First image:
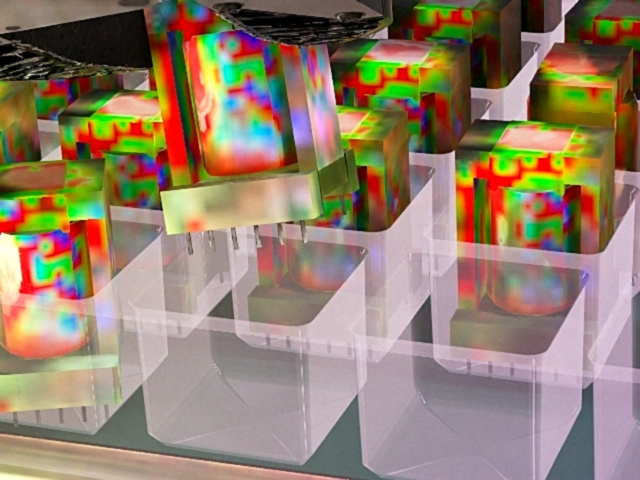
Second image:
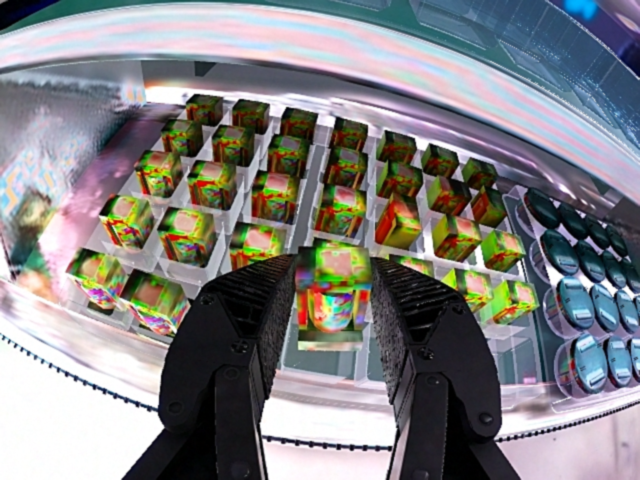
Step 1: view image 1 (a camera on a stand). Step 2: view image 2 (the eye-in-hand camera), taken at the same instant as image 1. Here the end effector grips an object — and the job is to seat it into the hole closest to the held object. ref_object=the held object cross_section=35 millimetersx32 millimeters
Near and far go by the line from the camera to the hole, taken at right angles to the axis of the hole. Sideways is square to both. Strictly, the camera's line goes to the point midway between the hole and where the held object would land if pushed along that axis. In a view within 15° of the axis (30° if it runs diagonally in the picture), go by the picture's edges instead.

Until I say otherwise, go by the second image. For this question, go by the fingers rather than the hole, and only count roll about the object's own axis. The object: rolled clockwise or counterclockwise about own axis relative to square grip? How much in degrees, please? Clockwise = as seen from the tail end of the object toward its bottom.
1.8 degrees counterclockwise

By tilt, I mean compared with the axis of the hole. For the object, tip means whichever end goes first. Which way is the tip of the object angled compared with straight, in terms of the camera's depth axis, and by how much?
Toward the camera, 6.3°

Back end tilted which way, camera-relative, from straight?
Away from the camera.

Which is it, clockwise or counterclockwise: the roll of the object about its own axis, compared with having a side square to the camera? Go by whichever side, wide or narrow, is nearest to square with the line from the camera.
Counterclockwise

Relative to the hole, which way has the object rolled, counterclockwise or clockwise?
Counterclockwise

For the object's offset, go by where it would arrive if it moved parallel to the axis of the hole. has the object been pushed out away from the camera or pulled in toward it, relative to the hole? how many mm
pushed out away from the camera, 6.0 mm

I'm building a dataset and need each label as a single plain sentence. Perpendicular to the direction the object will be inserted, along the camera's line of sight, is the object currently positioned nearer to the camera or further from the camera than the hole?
It is positioned further from the camera.

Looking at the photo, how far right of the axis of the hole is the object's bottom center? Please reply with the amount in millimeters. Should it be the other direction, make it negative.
0.4

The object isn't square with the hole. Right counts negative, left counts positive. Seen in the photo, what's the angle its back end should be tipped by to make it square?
-14.2°
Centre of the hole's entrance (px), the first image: (250, 276)
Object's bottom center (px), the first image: (269, 234)
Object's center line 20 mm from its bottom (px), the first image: (254, 141)
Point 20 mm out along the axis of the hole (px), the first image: (244, 188)
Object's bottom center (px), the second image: (329, 327)
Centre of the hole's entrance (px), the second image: (321, 339)
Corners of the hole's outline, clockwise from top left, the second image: (292, 301), (357, 314), (351, 378), (279, 366)
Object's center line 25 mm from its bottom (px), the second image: (331, 300)
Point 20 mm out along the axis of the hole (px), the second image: (328, 328)
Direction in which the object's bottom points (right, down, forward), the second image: [-0.01, 0.75, 0.66]
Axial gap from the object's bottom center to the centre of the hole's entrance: 7.7 mm
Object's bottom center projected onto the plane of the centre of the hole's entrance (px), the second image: (326, 331)
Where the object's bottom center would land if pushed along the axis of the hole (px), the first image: (271, 266)

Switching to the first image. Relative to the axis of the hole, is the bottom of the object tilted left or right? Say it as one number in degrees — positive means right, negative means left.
5.4

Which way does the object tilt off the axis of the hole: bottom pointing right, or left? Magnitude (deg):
5.4 degrees right
